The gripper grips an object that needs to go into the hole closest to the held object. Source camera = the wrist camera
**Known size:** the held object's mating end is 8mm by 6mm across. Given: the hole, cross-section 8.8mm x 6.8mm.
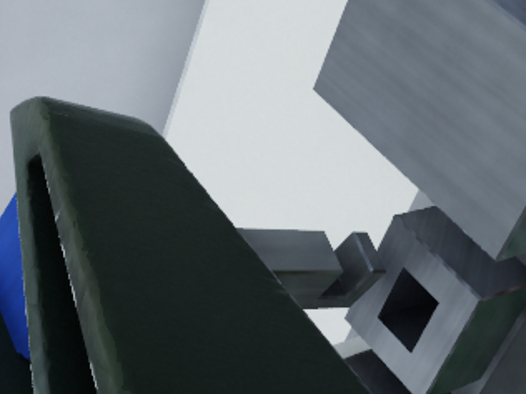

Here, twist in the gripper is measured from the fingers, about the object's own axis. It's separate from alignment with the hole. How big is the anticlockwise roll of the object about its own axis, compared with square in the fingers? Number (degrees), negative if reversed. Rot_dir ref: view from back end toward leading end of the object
-10

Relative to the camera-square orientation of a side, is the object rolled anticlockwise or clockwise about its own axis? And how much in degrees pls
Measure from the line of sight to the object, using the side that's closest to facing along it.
34 degrees anticlockwise

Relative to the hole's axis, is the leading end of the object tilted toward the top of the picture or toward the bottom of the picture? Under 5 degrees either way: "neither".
down

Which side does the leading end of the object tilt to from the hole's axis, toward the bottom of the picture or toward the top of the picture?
down

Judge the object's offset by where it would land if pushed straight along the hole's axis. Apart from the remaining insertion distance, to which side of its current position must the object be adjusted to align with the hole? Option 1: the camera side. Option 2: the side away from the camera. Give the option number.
1

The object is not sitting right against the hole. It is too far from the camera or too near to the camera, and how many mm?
Too far from the camera, by 0.8 mm.

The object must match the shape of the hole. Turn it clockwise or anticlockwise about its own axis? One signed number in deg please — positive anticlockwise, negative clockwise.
15
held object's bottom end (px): (359, 269)
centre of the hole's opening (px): (407, 310)
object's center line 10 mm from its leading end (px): (295, 270)
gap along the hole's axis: 5.0 mm
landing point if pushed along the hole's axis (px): (387, 262)
